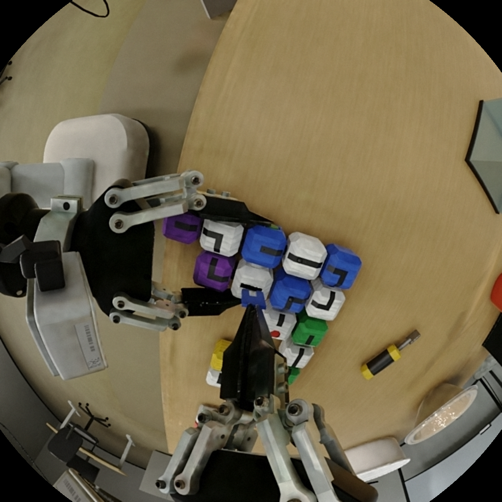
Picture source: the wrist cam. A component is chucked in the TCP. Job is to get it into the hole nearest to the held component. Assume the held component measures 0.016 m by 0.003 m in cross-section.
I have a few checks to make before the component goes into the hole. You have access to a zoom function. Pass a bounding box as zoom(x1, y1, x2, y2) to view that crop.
zoom(190, 240, 290, 340)
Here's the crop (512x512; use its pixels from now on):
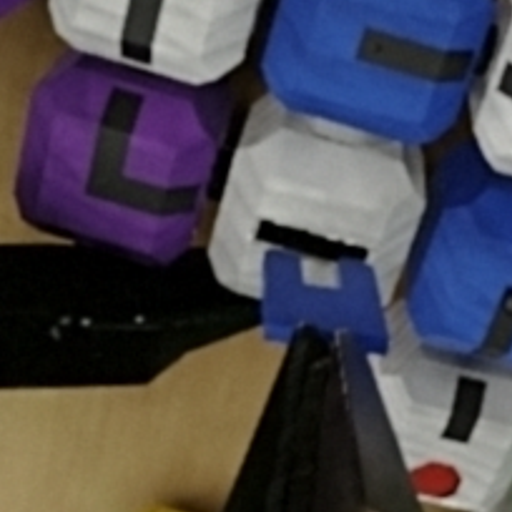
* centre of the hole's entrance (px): [311, 245]
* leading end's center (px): [316, 257]
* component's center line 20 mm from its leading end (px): [326, 331]
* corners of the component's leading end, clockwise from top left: [266, 243], [369, 257], [366, 270], [263, 255]
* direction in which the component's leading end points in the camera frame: [-0.06, -0.31, 0.95]
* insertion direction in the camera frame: [0.07, -0.32, 0.94]
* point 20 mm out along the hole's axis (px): [301, 319]
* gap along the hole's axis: 3.0 mm
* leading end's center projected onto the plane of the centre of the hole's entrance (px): [317, 247]
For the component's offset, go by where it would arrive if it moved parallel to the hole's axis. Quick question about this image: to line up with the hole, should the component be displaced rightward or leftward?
It should be displaced leftward.
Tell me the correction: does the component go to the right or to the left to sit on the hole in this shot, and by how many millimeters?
To the left, 0.9 millimeters
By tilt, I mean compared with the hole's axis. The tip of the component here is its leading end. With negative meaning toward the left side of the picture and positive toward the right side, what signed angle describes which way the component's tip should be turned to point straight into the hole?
+7°
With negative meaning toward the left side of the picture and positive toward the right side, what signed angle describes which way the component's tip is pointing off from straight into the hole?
-7°
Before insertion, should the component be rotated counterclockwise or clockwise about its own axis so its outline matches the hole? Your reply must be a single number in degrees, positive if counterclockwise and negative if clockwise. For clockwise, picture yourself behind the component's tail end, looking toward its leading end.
-5
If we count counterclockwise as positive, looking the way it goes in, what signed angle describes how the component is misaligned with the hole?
5°
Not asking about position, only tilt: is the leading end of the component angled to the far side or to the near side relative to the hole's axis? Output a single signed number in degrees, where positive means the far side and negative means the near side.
2
